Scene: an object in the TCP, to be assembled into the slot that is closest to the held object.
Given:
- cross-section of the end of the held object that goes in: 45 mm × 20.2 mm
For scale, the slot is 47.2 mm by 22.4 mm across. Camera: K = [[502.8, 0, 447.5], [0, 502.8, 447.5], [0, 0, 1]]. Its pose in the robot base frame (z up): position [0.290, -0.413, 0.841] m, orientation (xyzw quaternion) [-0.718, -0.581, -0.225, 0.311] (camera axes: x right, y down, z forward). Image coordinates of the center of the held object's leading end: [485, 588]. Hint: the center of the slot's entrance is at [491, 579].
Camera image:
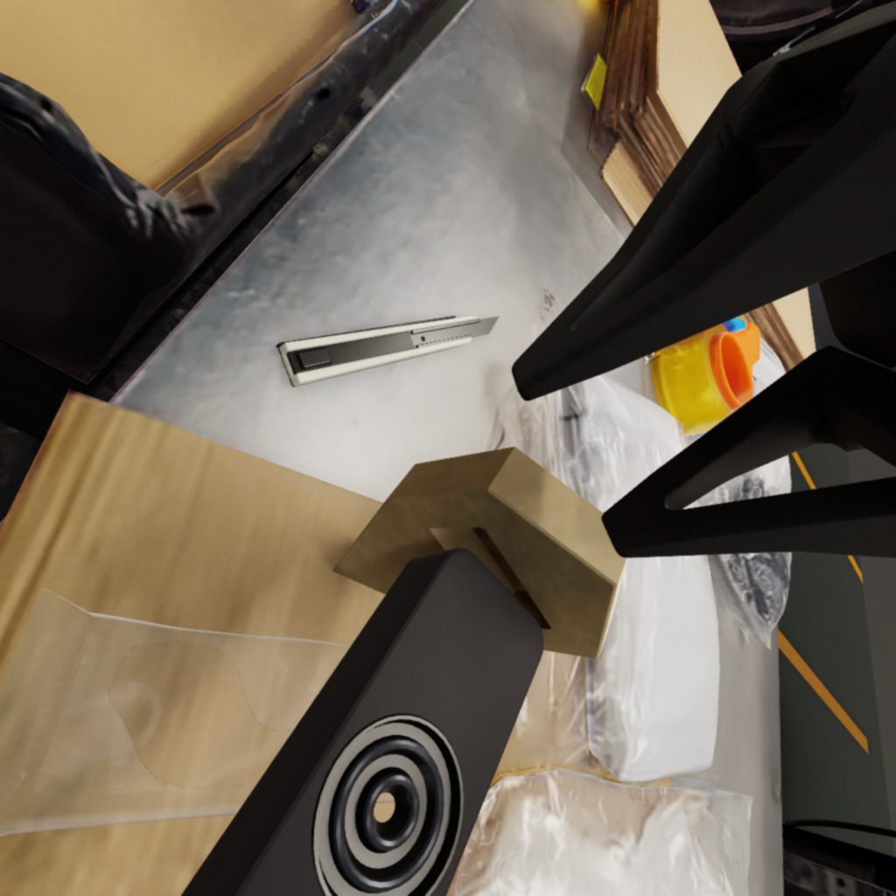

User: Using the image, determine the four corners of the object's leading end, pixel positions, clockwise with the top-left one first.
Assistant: [427, 552], [467, 541], [545, 625], [501, 628]

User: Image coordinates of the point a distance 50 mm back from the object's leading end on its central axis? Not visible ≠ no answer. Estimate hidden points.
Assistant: [402, 749]

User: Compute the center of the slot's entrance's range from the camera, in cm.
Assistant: 16.7 cm

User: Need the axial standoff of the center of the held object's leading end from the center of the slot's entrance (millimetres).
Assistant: 5.0 mm

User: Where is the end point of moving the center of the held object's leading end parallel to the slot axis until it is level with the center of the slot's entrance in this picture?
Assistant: [492, 576]

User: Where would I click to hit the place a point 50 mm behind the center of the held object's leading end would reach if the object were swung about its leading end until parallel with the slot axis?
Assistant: [399, 747]

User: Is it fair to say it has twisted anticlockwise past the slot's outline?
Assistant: Yes

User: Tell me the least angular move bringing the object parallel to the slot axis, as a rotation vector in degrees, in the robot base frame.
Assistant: [1, 1, 0]

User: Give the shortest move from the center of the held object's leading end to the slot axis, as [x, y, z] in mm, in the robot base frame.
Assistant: [1.5, 0.9, -1.6]

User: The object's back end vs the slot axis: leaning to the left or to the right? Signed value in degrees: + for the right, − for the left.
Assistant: +1

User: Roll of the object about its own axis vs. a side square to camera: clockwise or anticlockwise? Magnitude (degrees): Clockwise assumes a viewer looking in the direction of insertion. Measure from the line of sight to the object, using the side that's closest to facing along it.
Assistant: clockwise, 32 degrees

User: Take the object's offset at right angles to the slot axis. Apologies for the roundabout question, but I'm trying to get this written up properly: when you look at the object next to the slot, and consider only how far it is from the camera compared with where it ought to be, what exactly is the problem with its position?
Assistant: It's too close to the camera

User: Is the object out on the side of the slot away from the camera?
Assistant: No

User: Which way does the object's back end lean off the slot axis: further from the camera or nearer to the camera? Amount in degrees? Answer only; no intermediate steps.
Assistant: nearer, 1 degree
